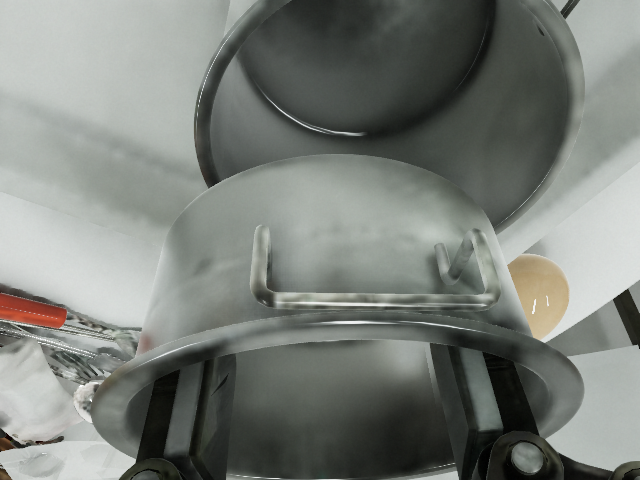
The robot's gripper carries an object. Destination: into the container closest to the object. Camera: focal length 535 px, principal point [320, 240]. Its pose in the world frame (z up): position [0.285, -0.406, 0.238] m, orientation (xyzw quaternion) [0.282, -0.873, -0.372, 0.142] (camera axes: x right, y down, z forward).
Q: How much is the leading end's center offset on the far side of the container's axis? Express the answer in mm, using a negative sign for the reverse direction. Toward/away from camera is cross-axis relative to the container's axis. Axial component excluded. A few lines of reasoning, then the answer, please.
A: Leading end at [328, 262], container at [386, 152]
Gap along the axis ≈ 14.7 mm
Pushed straight in, it lands at [325, 223]
Its miss has a component of 62.1 px away from the camera
Scale that way ≈ 2.76 px/mm
Offset = 62.1 / 2.76 = 22.5 mm
=> +22.5
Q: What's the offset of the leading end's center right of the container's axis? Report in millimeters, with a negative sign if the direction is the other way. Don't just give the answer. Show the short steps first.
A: Leading end at [328, 262], container at [386, 152]
Gap along the axis ≈ 14.7 mm
Pushed straight in, it lands at [325, 223]
Its miss has a component of 68.8 px left
Scale that way ≈ 3.71 px/mm
Offset = 68.8 / 3.71 = 18.5 mm
=> -18.5
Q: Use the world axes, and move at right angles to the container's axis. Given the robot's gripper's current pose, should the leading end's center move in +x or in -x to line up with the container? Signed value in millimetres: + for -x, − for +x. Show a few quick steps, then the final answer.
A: Move right ≈ 18.5 mm, along [-0.71, -0.70, 0.00]
Move away from the camera ≈ -22.5 mm, along [-0.70, 0.71, 0.00]
x: 18.5 × -0.71 + -22.5 × -0.7 = 2.6 mm
=> -2.6
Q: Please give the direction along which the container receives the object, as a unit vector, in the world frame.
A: [0.00, 0.00, -1.00]
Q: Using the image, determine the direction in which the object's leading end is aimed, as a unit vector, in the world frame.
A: [0.06, -0.09, -0.99]
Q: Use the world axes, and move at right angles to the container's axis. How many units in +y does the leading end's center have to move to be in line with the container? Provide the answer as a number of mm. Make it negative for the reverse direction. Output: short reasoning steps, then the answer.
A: Move right ≈ 18.5 mm, along [-0.71, -0.70, 0.00]
Move away from the camera ≈ -22.5 mm, along [-0.70, 0.71, 0.00]
y: 18.5 × -0.7 + -22.5 × 0.71 = -28.9 mm
=> -28.9
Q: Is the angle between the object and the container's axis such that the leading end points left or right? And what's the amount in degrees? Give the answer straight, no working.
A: 1 degree right
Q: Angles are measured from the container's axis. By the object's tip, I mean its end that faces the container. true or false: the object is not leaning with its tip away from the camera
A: true
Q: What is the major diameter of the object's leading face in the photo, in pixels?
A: 317
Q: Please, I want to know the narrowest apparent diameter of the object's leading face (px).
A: 183
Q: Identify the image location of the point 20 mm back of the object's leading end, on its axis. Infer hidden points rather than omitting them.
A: [332, 329]
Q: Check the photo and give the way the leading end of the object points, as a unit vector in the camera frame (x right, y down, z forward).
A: [-0.03, -0.80, 0.60]
